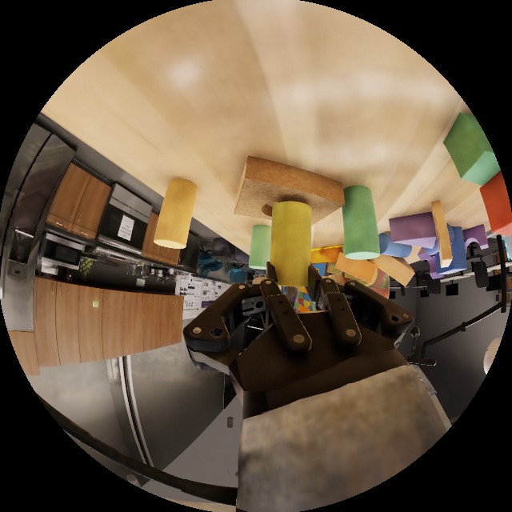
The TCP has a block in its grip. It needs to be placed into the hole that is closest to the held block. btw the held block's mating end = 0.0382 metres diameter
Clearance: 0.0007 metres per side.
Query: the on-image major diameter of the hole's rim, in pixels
36 px
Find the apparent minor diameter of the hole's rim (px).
16 px
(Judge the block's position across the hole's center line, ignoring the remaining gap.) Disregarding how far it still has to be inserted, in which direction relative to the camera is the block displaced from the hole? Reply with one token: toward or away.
toward
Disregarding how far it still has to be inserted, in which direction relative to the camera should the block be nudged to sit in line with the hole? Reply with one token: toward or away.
away
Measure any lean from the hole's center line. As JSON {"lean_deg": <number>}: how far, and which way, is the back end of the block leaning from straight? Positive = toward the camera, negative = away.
{"lean_deg": -8}
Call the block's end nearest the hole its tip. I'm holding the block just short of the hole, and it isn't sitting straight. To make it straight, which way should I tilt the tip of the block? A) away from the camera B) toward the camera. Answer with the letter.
A
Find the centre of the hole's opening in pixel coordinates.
[279, 210]
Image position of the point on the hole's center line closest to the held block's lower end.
[279, 214]
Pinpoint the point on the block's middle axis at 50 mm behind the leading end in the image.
[289, 259]
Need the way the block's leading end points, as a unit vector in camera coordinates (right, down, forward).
[0.07, -1.00, 0.06]
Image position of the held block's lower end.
[292, 207]
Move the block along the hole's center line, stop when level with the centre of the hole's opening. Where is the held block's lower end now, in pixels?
[292, 203]
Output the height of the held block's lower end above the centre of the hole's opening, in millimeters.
4.9 mm
